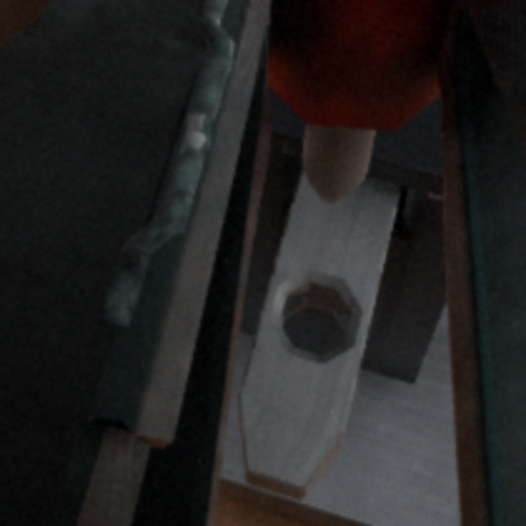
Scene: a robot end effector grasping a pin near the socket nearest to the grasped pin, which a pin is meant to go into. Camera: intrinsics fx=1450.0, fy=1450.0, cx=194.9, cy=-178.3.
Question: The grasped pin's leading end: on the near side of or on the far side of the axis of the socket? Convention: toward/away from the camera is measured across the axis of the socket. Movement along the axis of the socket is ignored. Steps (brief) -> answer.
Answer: Leading end at (331, 191), socket at (316, 315)
Gap along the axis ≈ 28.3 mm
Pushed straight in, it lands at (317, 288)
Its miss has a component of 26.9 px to the far side
Scale that way ≈ 9.72 px/mm
Offset = 26.9 / 9.72 = 2.8 mm
So: Far side

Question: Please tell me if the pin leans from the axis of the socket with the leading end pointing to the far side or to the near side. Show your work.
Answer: Leading end at (331, 191)
30 mm back along its center line: (356, 19)
If it were straight, that would be at (352, 41)
The difference has a component of 22.5 px to the far side
At about 12.67 px/mm, that's 22.5 / 12.67 = 1.8 mm
Its top leans asin(1.8 / 30) = 3° that way, so its leading end points to the near side
So: Near side

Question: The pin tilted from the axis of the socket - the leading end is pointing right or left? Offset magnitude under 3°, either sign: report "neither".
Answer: neither

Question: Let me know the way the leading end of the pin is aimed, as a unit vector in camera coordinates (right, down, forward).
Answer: [0.01, 0.61, 0.79]
